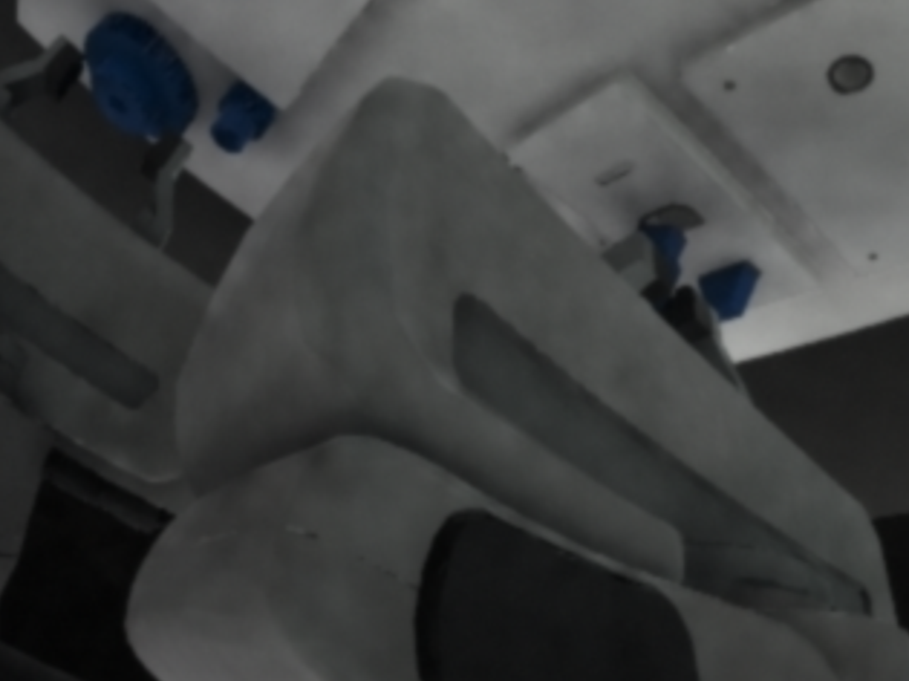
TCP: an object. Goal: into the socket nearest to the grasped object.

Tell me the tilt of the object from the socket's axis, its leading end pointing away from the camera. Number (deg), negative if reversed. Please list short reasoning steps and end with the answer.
Leading end at (660,231)
10 mm back along its center line: (649,254)
If it were straight, that would be at (657,255)
The difference has a component of 0.6 px away from the camera
At about 1.76 px/mm, that's 0.6 / 1.76 = 0.3 mm
Its back end leans asin(0.3 / 10) = 2° that way, so its leading end points towards the camera
So: -2

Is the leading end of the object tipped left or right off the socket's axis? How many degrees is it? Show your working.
Leading end at (660,231)
10 mm back along its center line: (649,254)
If it were straight, that would be at (657,255)
The difference has a component of 7.4 px left
At about 3.03 px/mm, that's 7.4 / 3.03 = 2.4 mm
Its back end leans asin(2.4 / 10) = 14° that way, so its leading end points right
So: right, 14 degrees

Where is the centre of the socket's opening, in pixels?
(668,222)

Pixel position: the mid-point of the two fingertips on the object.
(659,279)

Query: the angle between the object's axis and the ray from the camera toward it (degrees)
55 degrees

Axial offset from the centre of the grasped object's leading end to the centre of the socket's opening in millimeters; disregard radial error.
2.6 mm

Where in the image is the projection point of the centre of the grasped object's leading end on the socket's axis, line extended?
(667,228)

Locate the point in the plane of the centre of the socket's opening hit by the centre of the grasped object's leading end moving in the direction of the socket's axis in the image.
(661,226)
